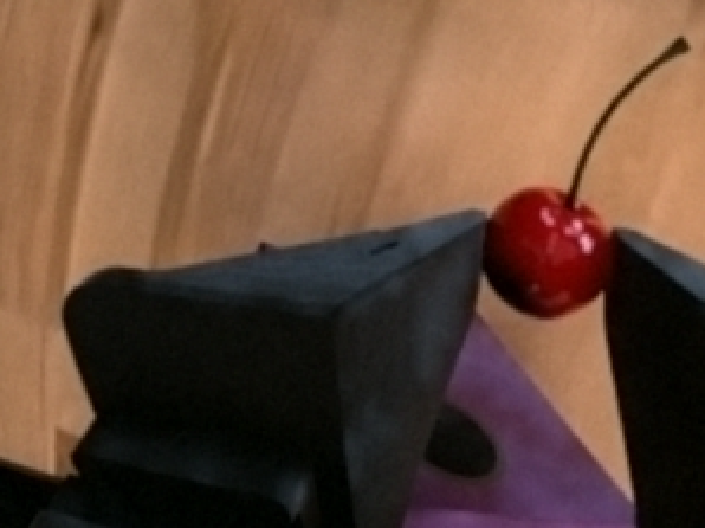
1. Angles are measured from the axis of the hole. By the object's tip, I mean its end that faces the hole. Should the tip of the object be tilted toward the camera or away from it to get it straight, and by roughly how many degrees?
Toward the camera, 8.8°

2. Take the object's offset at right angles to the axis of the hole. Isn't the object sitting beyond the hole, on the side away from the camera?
No
